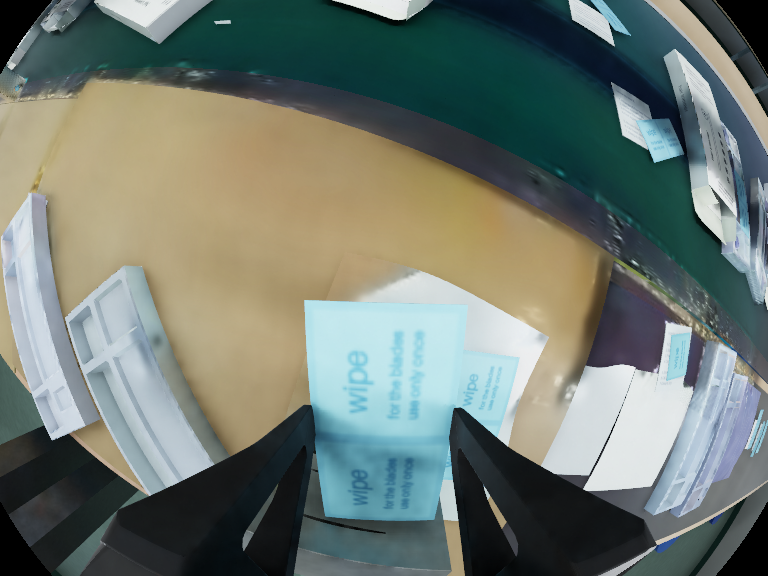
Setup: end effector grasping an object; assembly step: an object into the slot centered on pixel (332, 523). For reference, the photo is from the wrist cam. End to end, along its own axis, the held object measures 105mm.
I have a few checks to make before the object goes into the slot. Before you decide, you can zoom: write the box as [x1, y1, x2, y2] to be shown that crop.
[200, 166, 610, 576]
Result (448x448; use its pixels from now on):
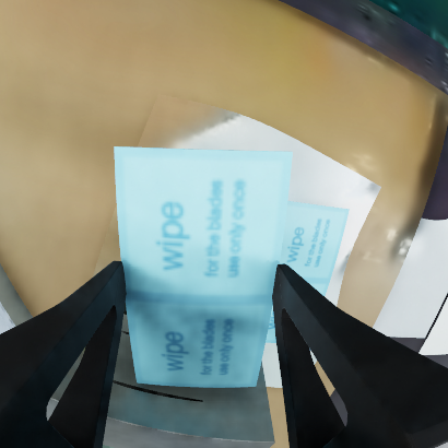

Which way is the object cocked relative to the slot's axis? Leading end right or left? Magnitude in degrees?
Right, 15.5 degrees

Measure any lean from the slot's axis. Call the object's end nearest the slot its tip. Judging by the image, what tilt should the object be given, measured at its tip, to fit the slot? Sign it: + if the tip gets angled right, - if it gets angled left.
-15.5°

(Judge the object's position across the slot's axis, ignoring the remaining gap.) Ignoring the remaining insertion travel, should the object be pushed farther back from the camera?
No.

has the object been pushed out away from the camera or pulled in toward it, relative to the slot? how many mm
pushed out away from the camera, 8.4 mm
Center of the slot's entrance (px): (144, 390)
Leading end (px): (196, 386)
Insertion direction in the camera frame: [-0.30, 0.93, 0.19]
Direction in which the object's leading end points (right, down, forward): [-0.03, 0.98, 0.19]
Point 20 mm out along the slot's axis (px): (154, 366)
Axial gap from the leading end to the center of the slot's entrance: 7.5 mm
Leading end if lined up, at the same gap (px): (148, 382)
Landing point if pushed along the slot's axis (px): (191, 395)
